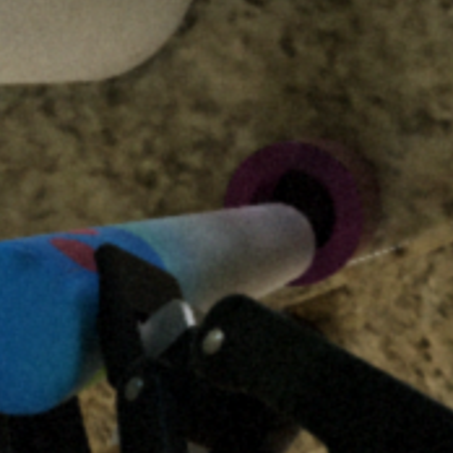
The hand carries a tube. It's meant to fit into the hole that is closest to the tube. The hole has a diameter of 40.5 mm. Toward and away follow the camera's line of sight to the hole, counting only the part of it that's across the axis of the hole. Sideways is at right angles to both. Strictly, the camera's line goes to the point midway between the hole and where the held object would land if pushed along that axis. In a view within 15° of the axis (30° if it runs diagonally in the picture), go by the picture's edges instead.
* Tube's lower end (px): [277, 243]
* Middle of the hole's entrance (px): [291, 214]
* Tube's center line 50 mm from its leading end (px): [244, 255]
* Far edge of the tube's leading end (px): [242, 259]
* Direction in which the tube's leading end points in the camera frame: [0.28, -0.15, 0.95]
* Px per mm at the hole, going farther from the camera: 2.1
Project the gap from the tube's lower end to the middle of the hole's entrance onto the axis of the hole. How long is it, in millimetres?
Unclear from this far: roughly 2 to 41 mm. A closer look would help.
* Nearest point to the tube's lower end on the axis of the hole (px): [283, 218]
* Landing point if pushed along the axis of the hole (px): [285, 239]
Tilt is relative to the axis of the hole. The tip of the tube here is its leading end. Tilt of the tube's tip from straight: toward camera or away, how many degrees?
Away, 5°
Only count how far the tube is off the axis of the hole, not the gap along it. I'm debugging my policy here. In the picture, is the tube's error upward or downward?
Downward
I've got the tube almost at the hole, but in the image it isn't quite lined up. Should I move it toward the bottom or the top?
top
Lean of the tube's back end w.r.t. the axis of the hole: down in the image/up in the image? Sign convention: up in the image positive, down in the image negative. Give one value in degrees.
2
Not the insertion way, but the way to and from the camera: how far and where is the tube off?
7.6 mm too far from the camera
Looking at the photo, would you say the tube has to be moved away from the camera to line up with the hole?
No
